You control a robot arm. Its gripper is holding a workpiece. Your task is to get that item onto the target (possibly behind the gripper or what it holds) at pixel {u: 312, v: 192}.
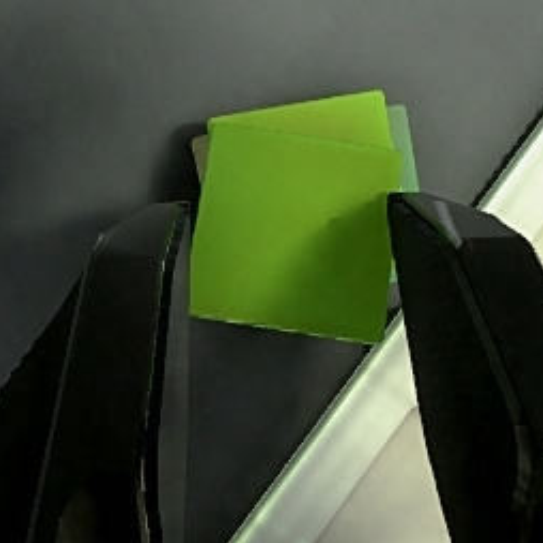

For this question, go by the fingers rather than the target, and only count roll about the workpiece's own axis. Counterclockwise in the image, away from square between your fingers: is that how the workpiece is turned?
No
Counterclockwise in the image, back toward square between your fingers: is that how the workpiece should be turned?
Yes
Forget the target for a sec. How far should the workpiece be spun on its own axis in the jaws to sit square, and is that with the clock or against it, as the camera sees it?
9 degrees against the clock
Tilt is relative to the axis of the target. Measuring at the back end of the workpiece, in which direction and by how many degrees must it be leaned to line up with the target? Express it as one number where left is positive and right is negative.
-6°
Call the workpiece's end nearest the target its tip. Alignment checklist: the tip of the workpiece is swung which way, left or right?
right
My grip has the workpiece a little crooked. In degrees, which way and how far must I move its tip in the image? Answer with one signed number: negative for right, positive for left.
6°
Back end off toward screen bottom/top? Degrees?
Toward screen top, 16°
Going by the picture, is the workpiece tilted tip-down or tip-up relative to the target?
tip-down
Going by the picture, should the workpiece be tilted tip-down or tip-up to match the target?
tip-up
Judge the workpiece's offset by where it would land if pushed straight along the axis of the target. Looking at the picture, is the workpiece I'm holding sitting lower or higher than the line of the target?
lower
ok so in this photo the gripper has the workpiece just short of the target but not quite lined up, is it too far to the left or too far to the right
too far to the left
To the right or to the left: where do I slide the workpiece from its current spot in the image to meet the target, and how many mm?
To the right, 4.1 mm
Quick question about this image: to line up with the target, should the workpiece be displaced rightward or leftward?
It should be displaced rightward.
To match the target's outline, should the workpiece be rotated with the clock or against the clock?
against
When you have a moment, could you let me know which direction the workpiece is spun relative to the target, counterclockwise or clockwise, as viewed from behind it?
Clockwise
